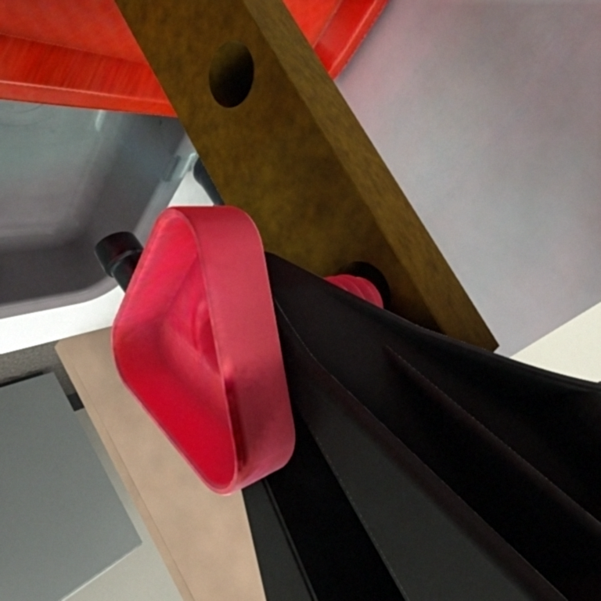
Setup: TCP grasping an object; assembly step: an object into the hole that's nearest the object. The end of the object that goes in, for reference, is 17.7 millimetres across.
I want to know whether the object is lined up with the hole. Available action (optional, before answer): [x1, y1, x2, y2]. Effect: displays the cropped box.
[100, 80, 460, 440]
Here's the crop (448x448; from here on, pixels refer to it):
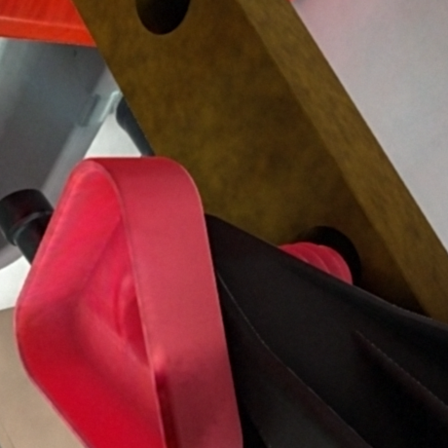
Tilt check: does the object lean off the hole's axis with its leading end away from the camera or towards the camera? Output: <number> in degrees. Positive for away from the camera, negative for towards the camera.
-10
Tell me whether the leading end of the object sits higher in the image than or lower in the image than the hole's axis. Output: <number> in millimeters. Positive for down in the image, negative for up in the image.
2.9
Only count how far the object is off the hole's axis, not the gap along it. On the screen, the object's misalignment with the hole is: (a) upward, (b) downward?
(b) downward
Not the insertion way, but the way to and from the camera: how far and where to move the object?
1.7 mm farther from the camera
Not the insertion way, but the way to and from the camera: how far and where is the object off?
1.7 mm too close to the camera
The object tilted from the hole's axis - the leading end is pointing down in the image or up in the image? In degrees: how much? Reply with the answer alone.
4° down
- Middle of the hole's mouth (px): [321, 268]
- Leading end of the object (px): [325, 281]
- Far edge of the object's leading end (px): [300, 290]
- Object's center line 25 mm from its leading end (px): [239, 302]
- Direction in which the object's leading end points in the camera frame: [0.72, -0.15, 0.68]
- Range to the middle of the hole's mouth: 12.4 cm
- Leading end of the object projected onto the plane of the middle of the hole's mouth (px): [332, 278]
